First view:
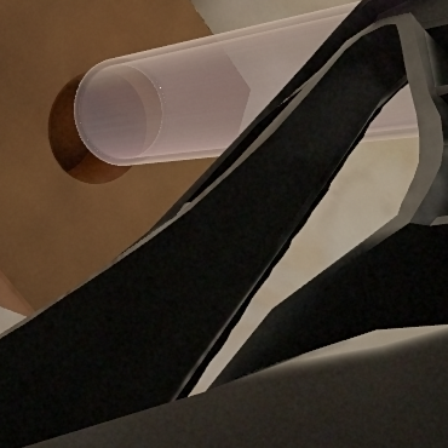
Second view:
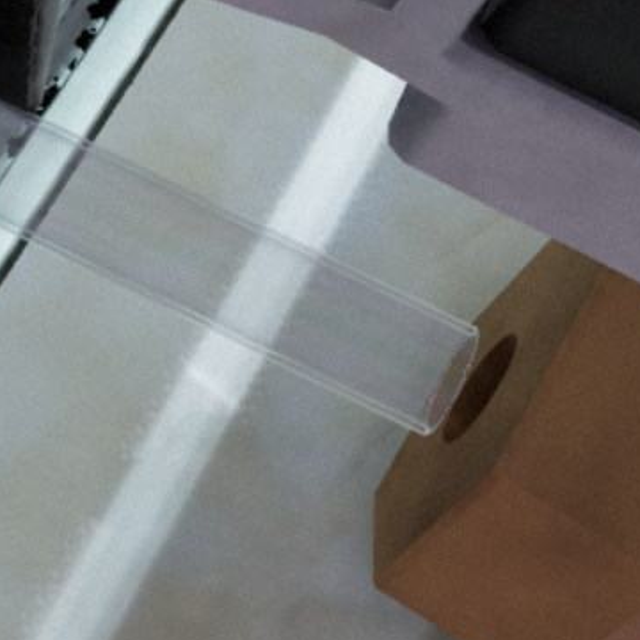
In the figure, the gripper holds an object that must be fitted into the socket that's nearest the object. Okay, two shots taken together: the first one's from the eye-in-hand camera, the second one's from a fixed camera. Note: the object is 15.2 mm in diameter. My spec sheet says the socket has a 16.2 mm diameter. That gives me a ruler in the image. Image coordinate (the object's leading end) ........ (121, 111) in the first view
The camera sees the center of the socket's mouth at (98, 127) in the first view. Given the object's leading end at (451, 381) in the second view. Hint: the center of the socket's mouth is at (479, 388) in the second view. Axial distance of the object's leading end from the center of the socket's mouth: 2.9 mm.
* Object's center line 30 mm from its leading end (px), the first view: (246, 91)
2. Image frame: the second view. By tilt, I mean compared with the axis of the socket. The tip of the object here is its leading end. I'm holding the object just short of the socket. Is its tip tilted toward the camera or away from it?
Toward the camera.
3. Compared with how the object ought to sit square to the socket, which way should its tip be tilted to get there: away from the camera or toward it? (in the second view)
Away from the camera
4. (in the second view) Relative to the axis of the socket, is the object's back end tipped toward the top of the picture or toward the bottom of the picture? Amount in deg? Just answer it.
Down, 7°
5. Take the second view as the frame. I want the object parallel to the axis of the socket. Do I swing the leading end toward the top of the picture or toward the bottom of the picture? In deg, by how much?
Down, 7°
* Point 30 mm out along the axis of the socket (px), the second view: (277, 259)
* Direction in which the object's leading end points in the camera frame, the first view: [-0.55, 0.11, 0.83]
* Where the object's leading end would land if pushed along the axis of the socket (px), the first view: (110, 111)
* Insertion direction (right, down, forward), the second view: [0.84, 0.54, 0.06]
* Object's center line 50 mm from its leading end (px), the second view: (94, 208)
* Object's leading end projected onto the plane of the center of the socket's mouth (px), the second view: (469, 393)
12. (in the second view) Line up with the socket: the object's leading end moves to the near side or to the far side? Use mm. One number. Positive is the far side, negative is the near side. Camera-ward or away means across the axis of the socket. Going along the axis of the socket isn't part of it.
-2.8
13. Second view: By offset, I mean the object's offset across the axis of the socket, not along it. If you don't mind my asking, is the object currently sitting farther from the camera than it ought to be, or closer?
farther
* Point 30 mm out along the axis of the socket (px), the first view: (223, 137)
